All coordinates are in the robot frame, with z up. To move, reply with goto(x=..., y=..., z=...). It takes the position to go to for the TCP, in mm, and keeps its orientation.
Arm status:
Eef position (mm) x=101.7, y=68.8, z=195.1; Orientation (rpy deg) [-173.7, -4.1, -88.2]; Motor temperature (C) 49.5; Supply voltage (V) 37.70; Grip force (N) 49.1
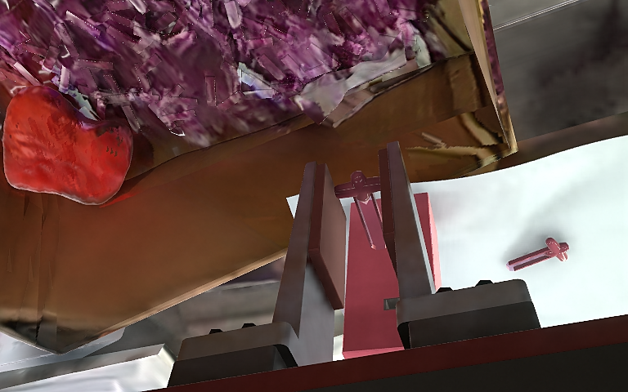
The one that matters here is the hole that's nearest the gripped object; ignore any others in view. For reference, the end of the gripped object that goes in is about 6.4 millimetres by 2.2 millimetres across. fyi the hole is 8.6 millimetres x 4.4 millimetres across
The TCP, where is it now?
x=101.7, y=68.8, z=195.1
